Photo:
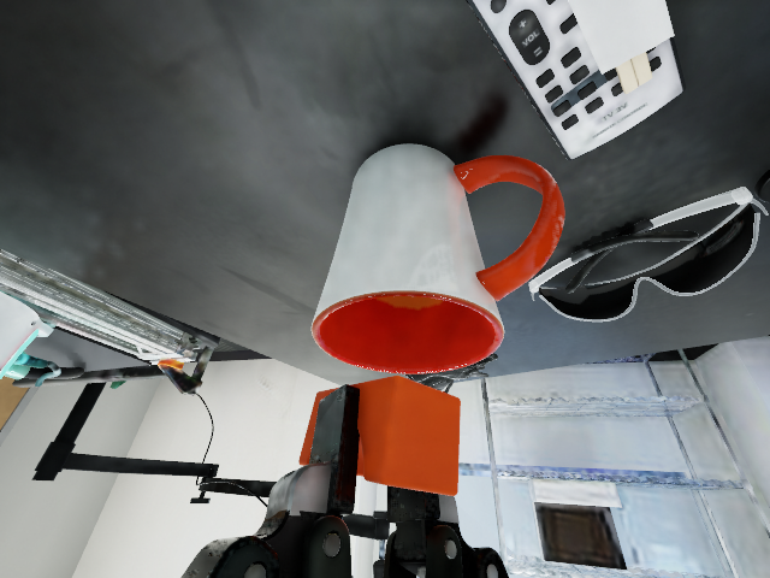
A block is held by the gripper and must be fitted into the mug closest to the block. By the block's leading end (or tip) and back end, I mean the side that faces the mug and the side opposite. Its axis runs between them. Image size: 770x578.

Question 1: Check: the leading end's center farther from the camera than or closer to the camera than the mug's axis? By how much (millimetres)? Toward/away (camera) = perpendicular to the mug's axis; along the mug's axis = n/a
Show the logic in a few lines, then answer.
Leading end at (380, 393), mug at (405, 343)
Gap along the axis ≈ 26.8 mm
Pushed straight in, it lands at (383, 333)
Its miss has a component of 9.2 px closer to the camera
Scale that way ≈ 0.91 px/mm
Offset = 9.2 / 0.91 = 10.1 mm
So: 10.1 mm closer
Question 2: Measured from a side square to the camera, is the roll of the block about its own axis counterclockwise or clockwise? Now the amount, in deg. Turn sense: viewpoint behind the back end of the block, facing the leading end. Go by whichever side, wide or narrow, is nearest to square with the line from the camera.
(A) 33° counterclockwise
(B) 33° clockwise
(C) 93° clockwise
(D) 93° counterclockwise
B
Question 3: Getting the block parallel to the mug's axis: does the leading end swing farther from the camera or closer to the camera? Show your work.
If it were straight, the block would be seen about 75° from end-on
It's seen about 78° from end-on
Its back end leans 78 - 75 = 3° farther from the camera, so its leading end points closer to the camera
So: farther
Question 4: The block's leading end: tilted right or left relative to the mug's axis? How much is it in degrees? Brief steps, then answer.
Leading end at (380, 393)
20 mm back along its center line: (371, 448)
If it were straight, that would be at (377, 448)
The difference has a component of 6.0 px left
At about 2.68 px/mm, that's 6.0 / 2.68 = 2.2 mm
Its back end leans asin(2.2 / 20) = 6° that way, so its leading end points right
So: 6° right
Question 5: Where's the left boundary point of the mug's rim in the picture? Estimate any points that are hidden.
(319, 340)
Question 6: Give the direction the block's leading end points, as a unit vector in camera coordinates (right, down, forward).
[0.16, -0.85, 0.51]
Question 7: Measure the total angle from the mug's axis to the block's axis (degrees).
7
